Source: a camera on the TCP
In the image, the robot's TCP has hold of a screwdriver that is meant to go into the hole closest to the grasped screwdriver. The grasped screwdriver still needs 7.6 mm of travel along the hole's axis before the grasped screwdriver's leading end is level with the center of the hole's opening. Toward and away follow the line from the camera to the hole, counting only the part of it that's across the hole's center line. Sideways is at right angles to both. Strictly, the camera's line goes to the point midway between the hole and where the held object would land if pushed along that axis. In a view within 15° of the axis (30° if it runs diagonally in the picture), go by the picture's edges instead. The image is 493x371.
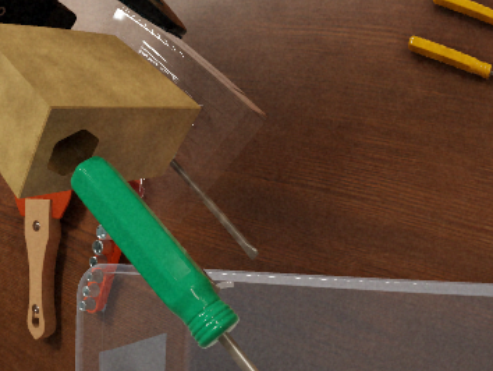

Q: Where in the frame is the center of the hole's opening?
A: (73, 153)
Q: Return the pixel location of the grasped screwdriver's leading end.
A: (86, 168)
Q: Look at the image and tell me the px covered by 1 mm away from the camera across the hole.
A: 2.2
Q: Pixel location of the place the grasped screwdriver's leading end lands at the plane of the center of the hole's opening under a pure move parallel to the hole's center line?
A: (70, 150)
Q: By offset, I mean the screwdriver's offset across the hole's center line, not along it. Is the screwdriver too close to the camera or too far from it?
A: Too close
